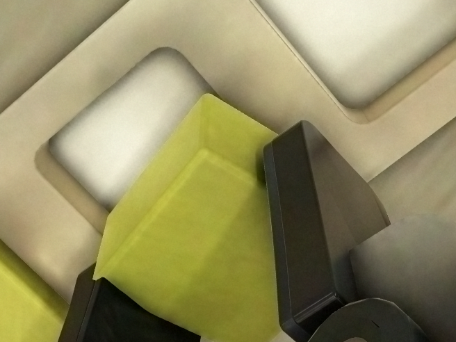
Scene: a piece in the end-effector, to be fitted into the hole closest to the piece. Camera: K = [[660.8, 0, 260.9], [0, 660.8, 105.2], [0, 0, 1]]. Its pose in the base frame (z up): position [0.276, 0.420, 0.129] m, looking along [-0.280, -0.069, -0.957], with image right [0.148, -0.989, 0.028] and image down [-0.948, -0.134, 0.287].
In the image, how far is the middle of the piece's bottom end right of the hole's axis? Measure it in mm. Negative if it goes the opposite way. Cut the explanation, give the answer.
13

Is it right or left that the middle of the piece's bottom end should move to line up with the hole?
Left

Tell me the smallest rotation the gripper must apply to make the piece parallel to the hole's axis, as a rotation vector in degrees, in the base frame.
[-3, 14, 0]

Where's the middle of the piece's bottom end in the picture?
(230, 197)

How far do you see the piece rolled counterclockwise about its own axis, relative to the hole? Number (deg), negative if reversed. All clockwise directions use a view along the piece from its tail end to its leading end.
15

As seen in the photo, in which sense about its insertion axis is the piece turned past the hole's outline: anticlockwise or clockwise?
anticlockwise

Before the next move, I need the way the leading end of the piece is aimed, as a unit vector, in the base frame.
[0.23, 0.05, -0.97]

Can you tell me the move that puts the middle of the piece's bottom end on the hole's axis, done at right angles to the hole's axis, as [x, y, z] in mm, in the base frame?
[-1.8, 13.0, 0.0]

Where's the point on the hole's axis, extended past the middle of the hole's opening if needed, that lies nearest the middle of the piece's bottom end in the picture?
(152, 197)

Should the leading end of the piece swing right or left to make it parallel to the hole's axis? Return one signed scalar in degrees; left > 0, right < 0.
-3

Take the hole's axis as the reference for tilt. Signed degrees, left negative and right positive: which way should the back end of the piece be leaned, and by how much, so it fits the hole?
-3°

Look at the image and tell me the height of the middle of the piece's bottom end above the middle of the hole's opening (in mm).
12 mm

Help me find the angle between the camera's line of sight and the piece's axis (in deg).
38°

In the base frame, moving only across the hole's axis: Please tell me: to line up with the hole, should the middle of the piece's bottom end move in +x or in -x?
-x

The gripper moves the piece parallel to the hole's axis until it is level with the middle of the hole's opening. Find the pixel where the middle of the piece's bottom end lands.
(231, 170)

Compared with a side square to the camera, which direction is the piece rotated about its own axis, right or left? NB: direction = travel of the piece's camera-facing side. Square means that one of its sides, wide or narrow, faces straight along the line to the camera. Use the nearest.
Right

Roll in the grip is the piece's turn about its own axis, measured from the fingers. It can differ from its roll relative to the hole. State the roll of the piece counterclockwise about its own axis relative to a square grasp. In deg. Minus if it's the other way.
14

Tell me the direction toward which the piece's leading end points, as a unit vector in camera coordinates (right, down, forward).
[-0.04, -0.51, 0.86]

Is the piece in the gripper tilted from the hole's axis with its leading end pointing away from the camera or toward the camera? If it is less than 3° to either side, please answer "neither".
Toward

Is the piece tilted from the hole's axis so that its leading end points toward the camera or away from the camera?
Toward

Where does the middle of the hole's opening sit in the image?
(161, 170)

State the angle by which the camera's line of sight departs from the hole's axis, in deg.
23°
